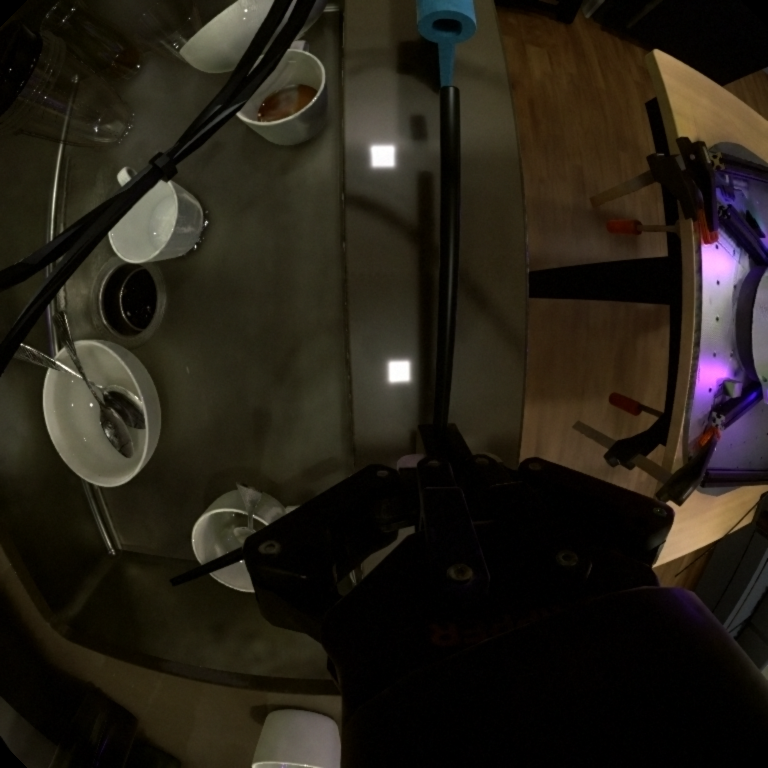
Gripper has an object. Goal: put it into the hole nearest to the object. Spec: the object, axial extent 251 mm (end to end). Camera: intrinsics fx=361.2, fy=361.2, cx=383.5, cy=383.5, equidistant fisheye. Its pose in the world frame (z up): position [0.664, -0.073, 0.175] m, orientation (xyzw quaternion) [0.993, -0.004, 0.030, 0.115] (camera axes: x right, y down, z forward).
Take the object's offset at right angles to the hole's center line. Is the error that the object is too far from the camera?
Yes
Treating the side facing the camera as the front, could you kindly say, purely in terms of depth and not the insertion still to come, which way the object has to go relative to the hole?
Toward the front
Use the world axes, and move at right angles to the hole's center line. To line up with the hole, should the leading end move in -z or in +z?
+z
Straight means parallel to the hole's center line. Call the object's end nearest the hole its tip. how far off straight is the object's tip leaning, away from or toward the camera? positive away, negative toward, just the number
-8°
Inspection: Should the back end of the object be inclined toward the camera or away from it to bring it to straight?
The back end should be inclined 8° toward the camera.
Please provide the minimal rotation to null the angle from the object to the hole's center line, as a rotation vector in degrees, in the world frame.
[-8, 0, -1]
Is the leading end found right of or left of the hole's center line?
left
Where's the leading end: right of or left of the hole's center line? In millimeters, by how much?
0.7 mm left
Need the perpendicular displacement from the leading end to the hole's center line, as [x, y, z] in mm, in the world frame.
[-1.7, 0.0, 9.6]
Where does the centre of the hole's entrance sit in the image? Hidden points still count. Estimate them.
(447, 28)
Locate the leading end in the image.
(449, 88)
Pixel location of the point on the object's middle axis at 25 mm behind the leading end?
(450, 144)
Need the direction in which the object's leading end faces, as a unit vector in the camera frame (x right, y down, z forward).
[0.00, -0.93, -0.36]
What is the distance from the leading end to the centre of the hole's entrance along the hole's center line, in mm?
26.2
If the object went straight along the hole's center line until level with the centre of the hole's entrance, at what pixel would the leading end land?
(446, 42)
